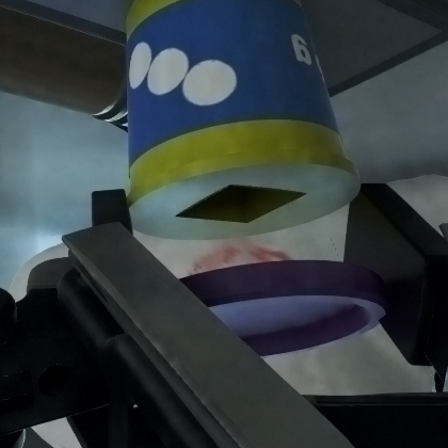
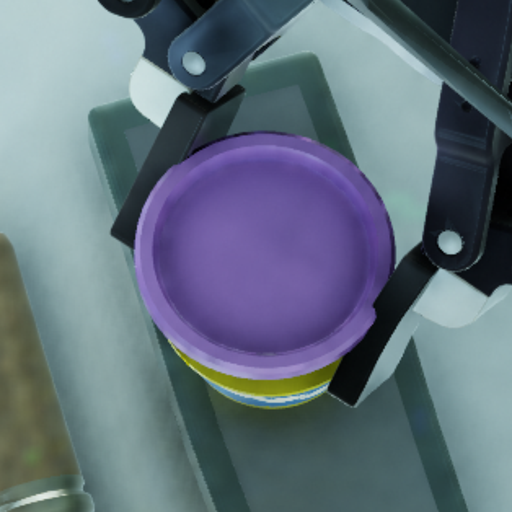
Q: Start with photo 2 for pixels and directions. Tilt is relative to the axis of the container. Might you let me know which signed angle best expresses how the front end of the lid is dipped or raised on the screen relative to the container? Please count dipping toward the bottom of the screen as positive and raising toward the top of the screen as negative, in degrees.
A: +4°

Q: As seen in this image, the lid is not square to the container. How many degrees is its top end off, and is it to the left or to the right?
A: 3 degrees, to the right

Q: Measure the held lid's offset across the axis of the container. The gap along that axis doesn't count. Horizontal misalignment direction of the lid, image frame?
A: left

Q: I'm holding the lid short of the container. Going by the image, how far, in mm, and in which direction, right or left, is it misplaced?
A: 1.3 mm, left

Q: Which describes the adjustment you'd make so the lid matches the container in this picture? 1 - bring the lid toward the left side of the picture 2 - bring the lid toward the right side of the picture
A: 2
